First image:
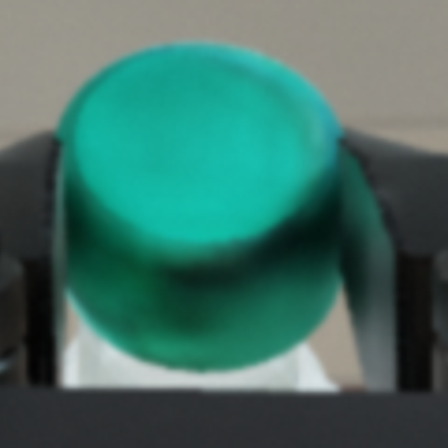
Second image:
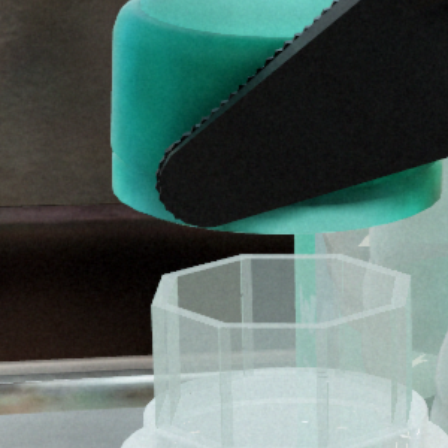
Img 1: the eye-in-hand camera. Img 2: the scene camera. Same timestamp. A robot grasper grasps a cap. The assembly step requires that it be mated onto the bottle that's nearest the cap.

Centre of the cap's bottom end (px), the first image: [198, 252]
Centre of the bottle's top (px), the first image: [190, 311]
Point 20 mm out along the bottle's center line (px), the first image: [190, 185]
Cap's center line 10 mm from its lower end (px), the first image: [199, 190]
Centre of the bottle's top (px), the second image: [282, 289]
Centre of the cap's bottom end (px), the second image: [277, 191]
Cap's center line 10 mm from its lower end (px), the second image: [278, 86]
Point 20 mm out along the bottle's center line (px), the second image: [277, 81]
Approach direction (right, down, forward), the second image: [0.02, 0.94, 0.34]
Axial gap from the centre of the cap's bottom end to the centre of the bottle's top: 9.3 mm
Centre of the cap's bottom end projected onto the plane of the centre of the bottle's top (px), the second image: [279, 287]
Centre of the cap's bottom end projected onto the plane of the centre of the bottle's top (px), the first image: [198, 309]
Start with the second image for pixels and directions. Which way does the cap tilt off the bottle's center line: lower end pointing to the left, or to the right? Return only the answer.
Left
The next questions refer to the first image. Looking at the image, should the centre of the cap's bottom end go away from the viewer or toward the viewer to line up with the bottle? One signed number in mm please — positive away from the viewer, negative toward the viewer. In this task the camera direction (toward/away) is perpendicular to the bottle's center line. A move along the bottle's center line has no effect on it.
-0.3
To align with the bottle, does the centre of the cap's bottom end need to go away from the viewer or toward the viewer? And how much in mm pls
0.3 mm toward
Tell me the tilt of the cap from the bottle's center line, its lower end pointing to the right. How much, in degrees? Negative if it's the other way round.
0
